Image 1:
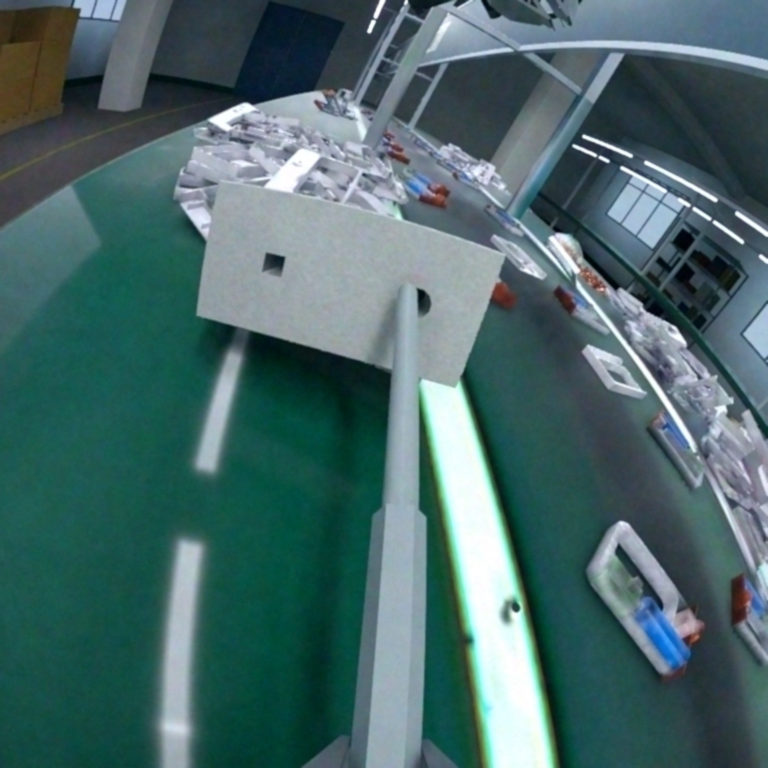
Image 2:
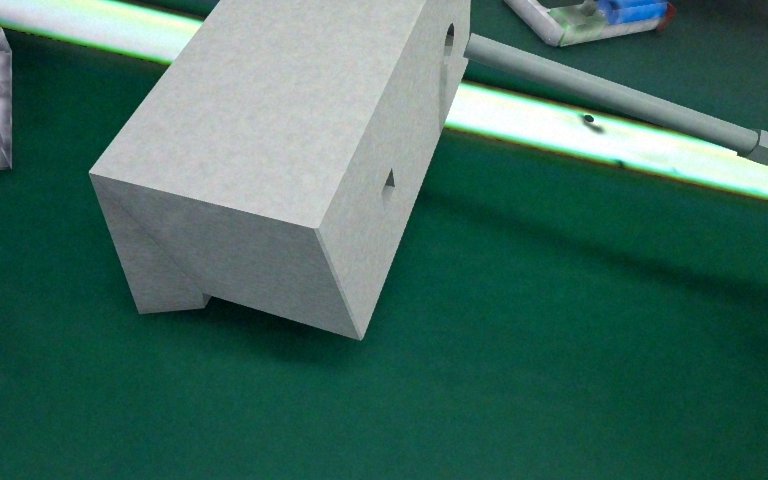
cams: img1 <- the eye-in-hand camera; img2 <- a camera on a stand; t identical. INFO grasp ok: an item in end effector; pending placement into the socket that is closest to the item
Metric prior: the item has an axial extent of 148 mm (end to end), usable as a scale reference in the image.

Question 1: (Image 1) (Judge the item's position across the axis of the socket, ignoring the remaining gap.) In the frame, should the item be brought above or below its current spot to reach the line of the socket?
Below

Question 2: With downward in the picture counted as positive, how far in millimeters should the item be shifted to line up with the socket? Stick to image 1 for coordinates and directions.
+5.7 mm

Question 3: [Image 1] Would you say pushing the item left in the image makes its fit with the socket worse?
Yes

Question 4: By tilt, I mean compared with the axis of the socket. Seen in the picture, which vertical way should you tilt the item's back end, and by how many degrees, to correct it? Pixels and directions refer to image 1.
Up, 17°

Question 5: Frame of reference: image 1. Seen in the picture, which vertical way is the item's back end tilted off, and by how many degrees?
Down, 17°

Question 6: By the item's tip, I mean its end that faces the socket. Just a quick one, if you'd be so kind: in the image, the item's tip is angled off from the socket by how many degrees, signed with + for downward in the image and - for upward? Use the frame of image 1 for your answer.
-17°
